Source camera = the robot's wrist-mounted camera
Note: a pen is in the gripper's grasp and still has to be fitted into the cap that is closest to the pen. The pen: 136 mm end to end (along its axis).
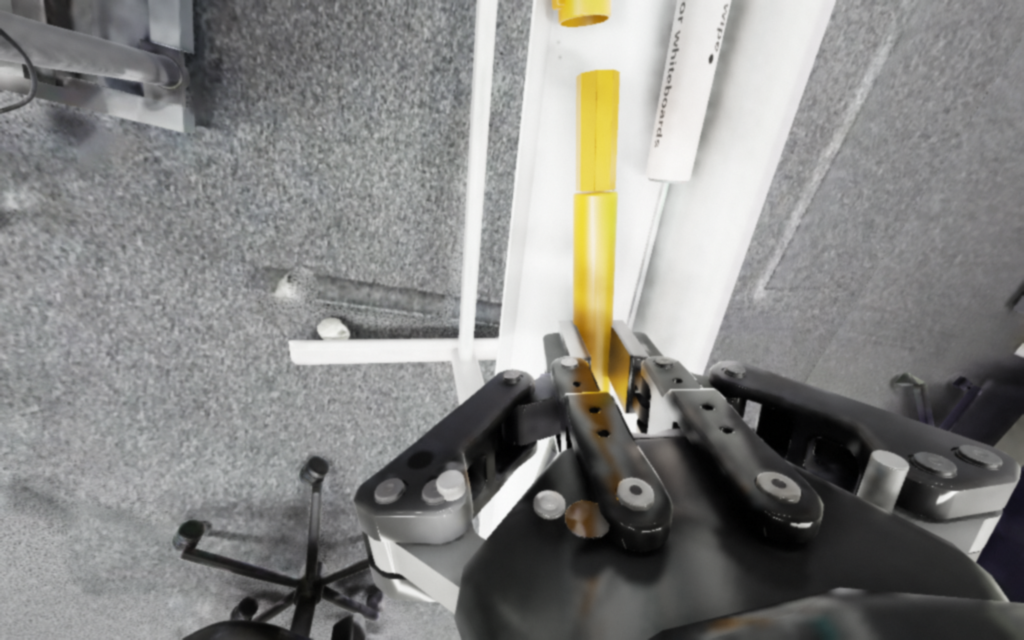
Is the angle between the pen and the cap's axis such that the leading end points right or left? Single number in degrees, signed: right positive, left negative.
1
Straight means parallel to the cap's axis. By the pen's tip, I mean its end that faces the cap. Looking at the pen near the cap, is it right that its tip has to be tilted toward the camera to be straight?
Yes
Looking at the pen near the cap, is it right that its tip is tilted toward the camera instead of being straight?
No
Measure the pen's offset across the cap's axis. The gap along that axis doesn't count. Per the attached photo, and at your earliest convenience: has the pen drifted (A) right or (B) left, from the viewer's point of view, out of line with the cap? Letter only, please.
A
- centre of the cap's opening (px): [584, 21]
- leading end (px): [597, 74]
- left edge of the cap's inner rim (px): [560, 24]
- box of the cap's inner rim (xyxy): [560, 15, 608, 26]
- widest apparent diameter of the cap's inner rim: 49 px
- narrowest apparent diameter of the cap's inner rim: 10 px
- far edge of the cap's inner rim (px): [584, 25]
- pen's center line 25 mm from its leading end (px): [596, 158]
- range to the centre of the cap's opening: 15.5 cm
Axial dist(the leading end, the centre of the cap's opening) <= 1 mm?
no
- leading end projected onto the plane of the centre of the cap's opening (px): [598, 18]
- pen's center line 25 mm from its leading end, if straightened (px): [596, 157]
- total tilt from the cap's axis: 6 degrees
